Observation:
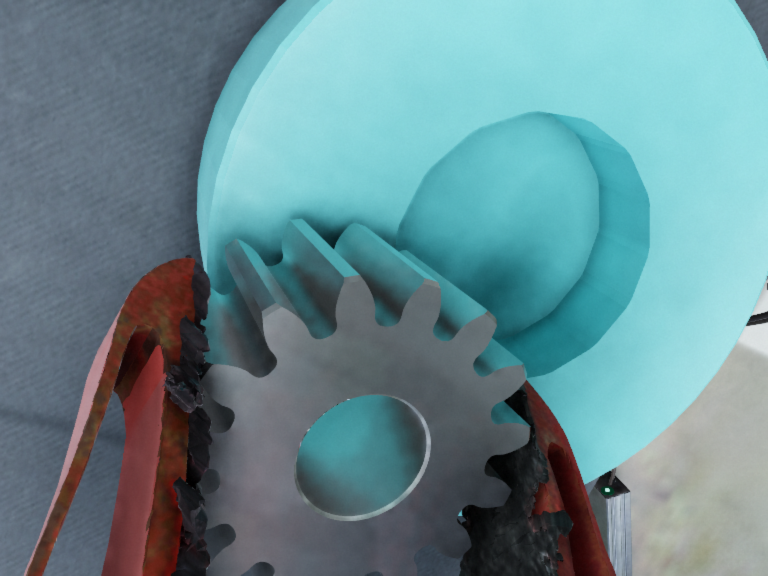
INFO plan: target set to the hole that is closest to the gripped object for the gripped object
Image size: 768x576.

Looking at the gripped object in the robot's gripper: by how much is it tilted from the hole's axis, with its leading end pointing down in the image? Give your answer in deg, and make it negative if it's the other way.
1
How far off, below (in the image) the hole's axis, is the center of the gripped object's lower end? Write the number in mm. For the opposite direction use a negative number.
10.7
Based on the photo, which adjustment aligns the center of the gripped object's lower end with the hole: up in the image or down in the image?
up
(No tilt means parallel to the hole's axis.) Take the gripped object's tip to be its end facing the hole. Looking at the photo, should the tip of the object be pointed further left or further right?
It should be pointed further right.
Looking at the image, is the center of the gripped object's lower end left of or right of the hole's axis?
left
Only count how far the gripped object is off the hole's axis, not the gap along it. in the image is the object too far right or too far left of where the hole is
too far left
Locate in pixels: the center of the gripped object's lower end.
(307, 364)
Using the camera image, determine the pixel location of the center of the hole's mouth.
(527, 255)
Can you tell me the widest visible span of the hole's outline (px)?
285 px
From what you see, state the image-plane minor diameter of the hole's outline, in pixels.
240 px
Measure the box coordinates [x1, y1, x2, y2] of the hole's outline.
[393, 112, 649, 382]
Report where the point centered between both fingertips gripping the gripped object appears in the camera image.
(345, 346)
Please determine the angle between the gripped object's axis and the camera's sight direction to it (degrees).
29°
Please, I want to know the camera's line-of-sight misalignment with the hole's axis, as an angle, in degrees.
33°
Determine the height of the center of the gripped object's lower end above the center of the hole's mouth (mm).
6.4 mm
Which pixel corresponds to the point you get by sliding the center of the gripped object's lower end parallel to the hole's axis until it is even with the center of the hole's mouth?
(299, 345)
